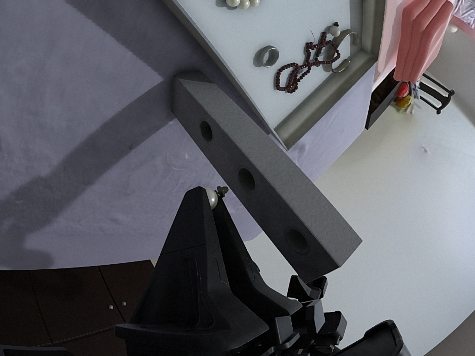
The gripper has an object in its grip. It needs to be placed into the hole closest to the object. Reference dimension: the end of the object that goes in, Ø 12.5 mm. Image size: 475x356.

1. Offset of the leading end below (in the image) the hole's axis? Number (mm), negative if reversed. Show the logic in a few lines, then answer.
Leading end at (227, 188), hole at (246, 180)
Gap along the axis ≈ 13.3 mm
Pushed straight in, it lands at (246, 179)
Its miss has a component of 0.9 px toward the top of the picture
Scale that way ≈ 1.73 px/mm
Offset = 0.9 / 1.73 = 0.5 mm
=> -0.5
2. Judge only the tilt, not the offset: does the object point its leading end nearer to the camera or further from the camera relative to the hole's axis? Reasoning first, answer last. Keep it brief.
If it were straight, the object would be seen about 63° from end-on
It's seen about 71° from end-on
Its rear end leans 71 - 63 = 8° further from the camera, so its leading end points nearer to the camera
=> Nearer
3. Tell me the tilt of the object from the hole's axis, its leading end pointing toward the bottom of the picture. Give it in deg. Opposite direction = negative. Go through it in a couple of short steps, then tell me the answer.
Leading end at (227, 188)
10 mm back along its center line: (212, 196)
If it were straight, that would be at (212, 195)
The difference has a component of 0.1 px toward the bottom of the picture
At about 1.87 px/mm, that's 0.1 / 1.87 = 0.1 mm
Its rear end leans asin(0.1 / 10) = 1° that way, so its leading end points toward the top of the picture
=> -1
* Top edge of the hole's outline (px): (240, 168)
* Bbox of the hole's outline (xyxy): [238, 167, 255, 192]
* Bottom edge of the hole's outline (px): (252, 191)
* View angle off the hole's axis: 58°
